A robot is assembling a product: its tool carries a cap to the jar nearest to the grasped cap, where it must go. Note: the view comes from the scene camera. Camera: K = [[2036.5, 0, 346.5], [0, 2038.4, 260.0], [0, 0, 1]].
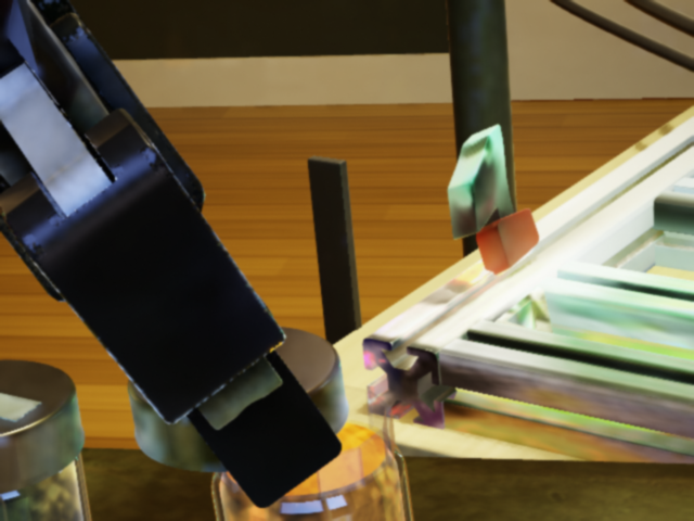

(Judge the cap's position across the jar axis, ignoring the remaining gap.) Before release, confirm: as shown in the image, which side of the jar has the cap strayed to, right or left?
Left

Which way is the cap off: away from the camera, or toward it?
toward
